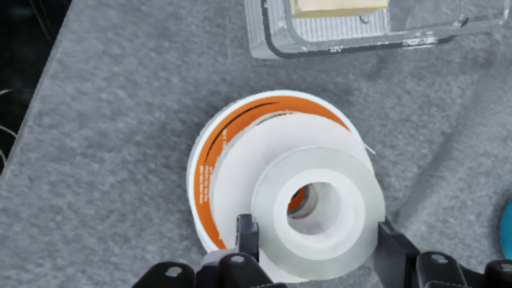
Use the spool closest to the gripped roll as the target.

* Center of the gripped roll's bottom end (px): [310, 206]
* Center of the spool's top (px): [299, 199]
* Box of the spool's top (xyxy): [213, 113, 376, 282]
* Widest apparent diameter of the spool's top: 171 px
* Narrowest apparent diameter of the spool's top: 159 px
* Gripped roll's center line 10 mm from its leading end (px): [314, 210]
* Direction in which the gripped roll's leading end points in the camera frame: [-0.03, -0.02, 1.00]
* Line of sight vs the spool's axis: 23.1°
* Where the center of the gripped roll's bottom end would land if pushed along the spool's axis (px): [300, 199]
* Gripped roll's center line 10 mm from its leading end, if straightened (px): [319, 211]
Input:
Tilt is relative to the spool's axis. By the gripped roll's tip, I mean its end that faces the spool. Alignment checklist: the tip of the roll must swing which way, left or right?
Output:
left
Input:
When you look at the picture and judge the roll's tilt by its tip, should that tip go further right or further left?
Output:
The tip should go further left.
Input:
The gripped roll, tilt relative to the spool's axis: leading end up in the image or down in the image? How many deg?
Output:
3.4° down
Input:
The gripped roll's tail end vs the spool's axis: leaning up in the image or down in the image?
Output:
Up
